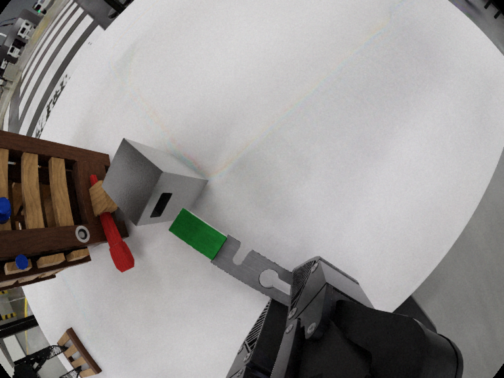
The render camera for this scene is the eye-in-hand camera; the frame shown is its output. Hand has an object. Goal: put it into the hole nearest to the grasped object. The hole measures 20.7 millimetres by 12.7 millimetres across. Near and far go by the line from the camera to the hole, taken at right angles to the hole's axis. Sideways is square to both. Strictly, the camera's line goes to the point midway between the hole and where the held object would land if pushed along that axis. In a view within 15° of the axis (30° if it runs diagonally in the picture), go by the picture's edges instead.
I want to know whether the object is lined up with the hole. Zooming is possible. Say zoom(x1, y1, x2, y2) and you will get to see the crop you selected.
zoom(130, 160, 270, 300)
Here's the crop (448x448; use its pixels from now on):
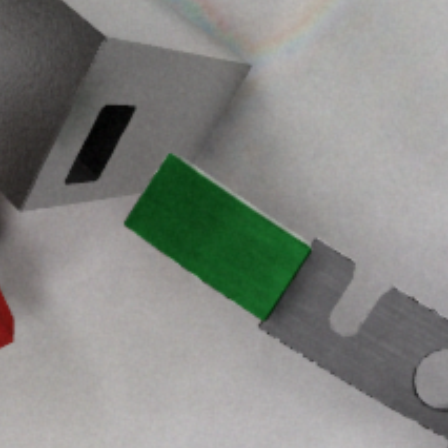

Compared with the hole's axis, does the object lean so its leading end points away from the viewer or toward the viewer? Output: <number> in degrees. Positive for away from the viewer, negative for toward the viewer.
-9

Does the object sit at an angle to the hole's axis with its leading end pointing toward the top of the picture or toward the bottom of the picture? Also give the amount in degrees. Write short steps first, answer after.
Leading end at (151, 188)
50 mm back along its center line: (353, 323)
If it were straight, that would be at (342, 341)
The difference has a component of 21.1 px toward the top of the picture
At about 5.01 px/mm, that's 21.1 / 5.01 = 4.2 mm
Its rear end leans asin(4.2 / 50) = 5° that way, so its leading end points toward the bottom of the picture
Answer: 5 deg down

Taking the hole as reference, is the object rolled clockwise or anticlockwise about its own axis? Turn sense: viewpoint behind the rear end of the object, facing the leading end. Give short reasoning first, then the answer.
Across its leading end, its midline runs from (128, 224) to (174, 152)
Matched to the hole, that would run from (132, 222) to (170, 153)
So it's rolled about 16° clockwise
Answer: Clockwise

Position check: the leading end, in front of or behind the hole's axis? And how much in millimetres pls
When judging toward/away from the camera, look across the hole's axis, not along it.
0.4 mm in front

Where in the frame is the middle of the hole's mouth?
(100, 144)

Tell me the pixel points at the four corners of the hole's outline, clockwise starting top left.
(103, 104), (138, 105), (97, 181), (62, 185)

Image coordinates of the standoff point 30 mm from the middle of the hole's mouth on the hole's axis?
(199, 230)

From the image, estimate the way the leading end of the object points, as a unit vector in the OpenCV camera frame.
[-0.84, -0.54, 0.04]

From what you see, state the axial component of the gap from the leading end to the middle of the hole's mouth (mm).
16.2

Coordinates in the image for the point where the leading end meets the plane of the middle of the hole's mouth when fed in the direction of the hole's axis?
(100, 143)
